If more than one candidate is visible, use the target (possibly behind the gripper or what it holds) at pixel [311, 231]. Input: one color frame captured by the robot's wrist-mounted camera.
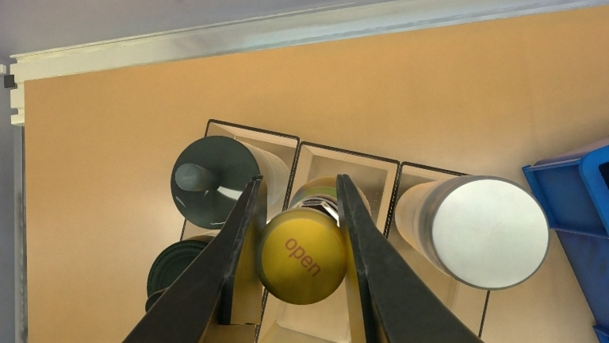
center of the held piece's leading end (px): (302, 250)
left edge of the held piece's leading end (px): (258, 250)
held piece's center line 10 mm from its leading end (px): (301, 256)
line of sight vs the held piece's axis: 11 deg
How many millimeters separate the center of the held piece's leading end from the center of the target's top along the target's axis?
Can't tell exactly from nearly end-on: probably 10 to 26 mm. A look from the side would help.
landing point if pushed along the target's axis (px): (307, 245)
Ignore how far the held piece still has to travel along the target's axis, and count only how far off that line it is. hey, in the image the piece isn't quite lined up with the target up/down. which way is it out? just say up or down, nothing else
down
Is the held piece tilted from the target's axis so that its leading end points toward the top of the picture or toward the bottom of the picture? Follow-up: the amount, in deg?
up, 3 deg
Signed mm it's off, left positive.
1.7 mm
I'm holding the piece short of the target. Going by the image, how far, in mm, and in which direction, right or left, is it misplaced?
1.7 mm, left
